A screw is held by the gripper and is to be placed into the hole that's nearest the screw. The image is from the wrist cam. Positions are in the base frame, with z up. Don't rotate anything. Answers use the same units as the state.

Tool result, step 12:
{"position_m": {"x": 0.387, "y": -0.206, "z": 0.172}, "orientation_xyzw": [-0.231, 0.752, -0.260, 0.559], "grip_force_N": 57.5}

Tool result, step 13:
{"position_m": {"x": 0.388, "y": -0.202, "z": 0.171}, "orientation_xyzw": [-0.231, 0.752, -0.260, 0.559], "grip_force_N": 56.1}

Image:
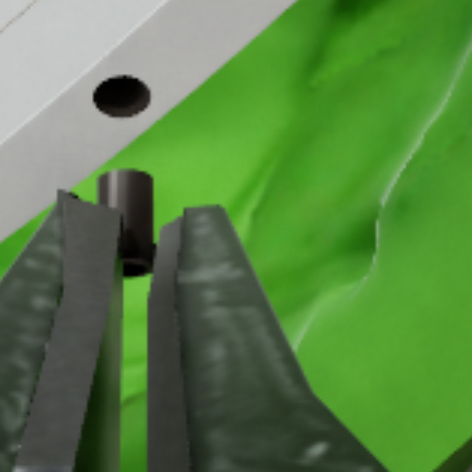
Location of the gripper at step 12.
{"x": 0.387, "y": -0.206, "z": 0.172}
